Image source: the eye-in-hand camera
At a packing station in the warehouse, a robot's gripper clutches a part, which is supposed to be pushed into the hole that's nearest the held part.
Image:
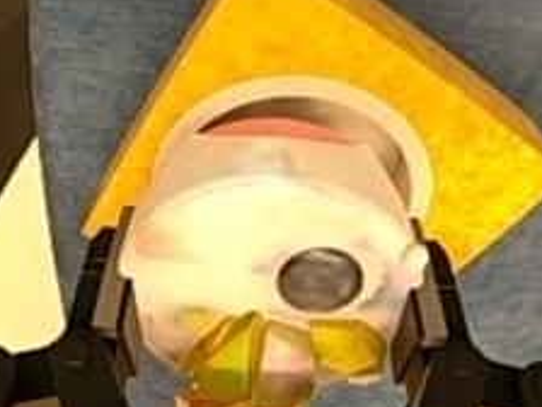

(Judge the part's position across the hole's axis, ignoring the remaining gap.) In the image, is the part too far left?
Yes
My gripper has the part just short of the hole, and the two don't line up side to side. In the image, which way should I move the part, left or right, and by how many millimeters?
Right, 6 mm
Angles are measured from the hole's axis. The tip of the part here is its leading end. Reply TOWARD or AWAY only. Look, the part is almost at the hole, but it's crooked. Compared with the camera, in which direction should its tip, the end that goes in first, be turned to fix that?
TOWARD
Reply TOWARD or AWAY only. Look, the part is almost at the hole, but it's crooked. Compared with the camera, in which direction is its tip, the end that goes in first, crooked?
AWAY
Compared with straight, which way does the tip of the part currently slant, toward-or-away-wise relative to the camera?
Away from the camera
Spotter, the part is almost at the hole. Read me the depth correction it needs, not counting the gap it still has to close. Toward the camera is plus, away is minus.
-5 mm
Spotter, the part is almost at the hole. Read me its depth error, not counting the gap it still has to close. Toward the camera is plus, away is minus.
+5 mm
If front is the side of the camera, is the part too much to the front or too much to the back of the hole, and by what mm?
Too much to the front, 5 mm.
